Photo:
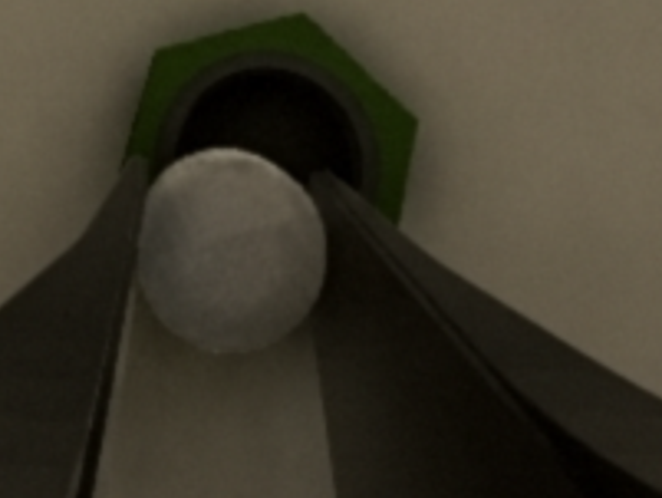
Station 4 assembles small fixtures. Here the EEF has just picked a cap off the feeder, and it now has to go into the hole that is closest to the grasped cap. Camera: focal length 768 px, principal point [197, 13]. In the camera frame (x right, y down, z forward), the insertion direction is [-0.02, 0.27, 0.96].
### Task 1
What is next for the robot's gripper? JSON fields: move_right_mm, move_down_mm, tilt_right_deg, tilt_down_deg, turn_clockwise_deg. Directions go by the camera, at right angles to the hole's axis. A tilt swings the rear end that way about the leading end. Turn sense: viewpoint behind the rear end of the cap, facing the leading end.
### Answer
{"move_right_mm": 8.7, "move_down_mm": -13.1, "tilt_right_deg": -3, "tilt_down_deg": -11, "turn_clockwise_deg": 0}
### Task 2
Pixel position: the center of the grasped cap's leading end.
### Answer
[223, 236]
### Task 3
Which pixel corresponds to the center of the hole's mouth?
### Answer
[267, 160]
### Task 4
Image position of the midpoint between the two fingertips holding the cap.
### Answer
[220, 179]
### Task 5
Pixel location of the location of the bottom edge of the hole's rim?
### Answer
[270, 261]
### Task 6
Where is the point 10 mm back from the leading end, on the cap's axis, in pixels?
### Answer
[230, 250]
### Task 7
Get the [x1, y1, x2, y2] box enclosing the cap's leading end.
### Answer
[135, 148, 309, 326]
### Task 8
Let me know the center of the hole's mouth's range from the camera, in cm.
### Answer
14.2 cm
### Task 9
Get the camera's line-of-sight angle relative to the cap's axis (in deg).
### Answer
12.6
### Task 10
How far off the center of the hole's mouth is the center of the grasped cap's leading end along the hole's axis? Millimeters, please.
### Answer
Unclear from nearly end-on: probably 1 to 16 mm. A side view would help.
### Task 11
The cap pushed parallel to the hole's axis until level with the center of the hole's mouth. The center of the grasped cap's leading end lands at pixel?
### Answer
[220, 236]
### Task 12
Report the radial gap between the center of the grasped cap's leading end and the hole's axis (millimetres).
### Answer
15.7
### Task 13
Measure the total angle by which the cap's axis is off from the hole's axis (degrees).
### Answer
11.2
